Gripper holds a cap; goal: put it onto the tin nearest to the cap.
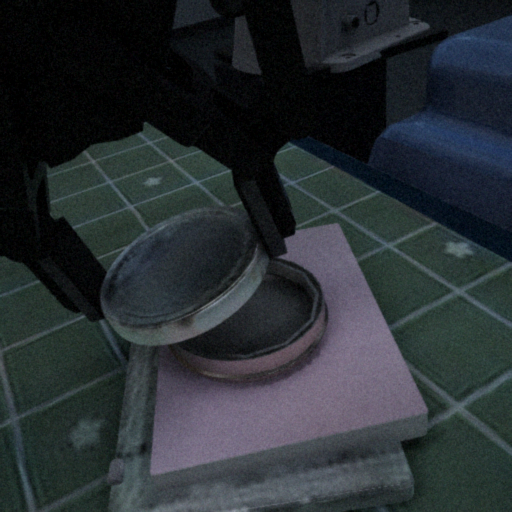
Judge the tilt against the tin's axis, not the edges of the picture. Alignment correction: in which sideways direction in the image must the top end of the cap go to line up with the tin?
Right
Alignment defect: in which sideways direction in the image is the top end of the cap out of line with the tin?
Left
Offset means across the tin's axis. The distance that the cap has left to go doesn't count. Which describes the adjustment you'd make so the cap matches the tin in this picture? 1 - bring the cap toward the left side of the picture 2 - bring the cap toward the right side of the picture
2
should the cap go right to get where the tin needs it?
yes
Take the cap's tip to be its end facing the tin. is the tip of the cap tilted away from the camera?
yes
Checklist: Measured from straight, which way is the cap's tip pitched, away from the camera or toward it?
The tip is pitched 2° away from the camera.
